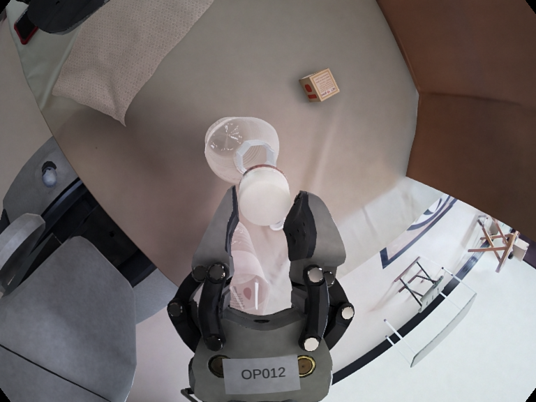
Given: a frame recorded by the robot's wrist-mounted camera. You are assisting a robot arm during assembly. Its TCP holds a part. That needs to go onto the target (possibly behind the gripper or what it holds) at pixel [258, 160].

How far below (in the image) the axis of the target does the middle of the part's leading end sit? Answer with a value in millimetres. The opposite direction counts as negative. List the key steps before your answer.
Leading end at (263, 187), target at (258, 160)
Gap along the axis ≈ 10.3 mm
Pushed straight on, it lands at (259, 183)
Its miss has a component of 22.3 px toward the bottom of the picture
Scale that way ≈ 1.43 px/mm
Offset = 22.3 / 1.43 = 15.6 mm
Answer: 15.6
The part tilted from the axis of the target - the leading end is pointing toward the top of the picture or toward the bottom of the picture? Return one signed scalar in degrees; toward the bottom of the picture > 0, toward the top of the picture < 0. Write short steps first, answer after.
Leading end at (263, 187)
20 mm back along its center line: (264, 203)
If it were straight, that would be at (273, 198)
The difference has a component of 4.8 px toward the bottom of the picture
At about 1.64 px/mm, that's 4.8 / 1.64 = 2.9 mm
Its tail end leans asin(2.9 / 20) = 8° that way, so its leading end points toward the top of the picture
Answer: -8
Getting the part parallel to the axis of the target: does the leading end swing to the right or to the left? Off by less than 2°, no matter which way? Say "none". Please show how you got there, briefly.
Leading end at (263, 187)
20 mm back along its center line: (264, 203)
If it were straight, that would be at (273, 198)
The difference has a component of 8.8 px to the left
At about 1.7 px/mm, that's 8.8 / 1.7 = 5.2 mm
Its tail end leans asin(5.2 / 20) = 15° that way, so its leading end points to the right
Answer: Left
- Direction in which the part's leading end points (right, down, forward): [-0.03, -0.51, 0.86]
